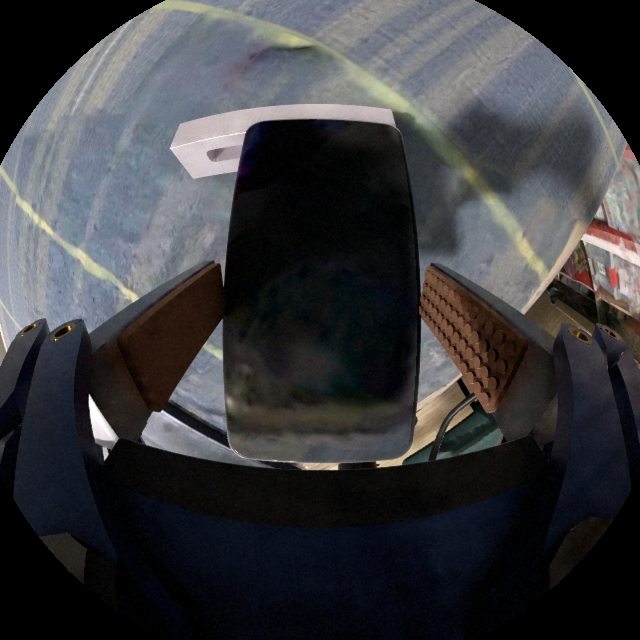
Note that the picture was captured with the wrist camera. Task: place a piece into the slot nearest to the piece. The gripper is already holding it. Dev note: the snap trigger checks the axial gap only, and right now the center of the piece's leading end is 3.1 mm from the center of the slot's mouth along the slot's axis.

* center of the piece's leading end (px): (324, 122)
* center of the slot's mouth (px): (270, 148)
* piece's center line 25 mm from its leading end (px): (324, 157)
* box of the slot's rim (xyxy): [206, 139, 339, 161]
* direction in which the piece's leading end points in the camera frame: [0.01, -1.00, 0.02]
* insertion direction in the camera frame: [0.00, -1.00, 0.06]
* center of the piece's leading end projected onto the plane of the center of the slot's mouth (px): (324, 119)
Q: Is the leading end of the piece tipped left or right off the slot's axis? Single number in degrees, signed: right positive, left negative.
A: 0
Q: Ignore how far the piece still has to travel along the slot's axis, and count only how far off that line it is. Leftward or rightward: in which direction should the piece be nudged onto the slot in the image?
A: Leftward
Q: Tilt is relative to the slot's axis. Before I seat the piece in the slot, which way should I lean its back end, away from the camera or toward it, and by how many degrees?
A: Toward the camera, by 2 degrees.
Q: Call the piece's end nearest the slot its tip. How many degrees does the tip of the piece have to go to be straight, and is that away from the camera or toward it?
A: 2°, away from the camera
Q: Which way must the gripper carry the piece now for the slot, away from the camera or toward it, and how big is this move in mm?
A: Away from the camera, 26 mm.
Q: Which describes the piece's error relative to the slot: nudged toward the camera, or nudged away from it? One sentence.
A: It's nudged toward the camera.
